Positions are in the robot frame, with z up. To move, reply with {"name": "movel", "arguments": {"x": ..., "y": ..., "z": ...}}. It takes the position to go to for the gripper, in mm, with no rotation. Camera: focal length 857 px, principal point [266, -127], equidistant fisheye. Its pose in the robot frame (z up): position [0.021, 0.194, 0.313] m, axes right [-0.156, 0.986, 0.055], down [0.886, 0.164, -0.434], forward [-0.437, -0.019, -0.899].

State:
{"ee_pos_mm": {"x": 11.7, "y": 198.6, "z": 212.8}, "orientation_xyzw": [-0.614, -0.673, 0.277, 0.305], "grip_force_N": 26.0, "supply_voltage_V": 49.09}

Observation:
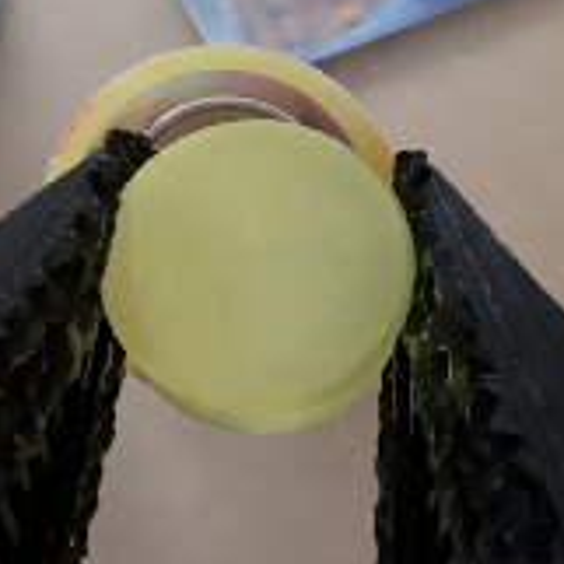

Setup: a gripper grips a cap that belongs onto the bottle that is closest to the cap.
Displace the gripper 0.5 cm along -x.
{"name": "movel", "arguments": {"x": 6.7, "y": 198.6, "z": 212.8}}
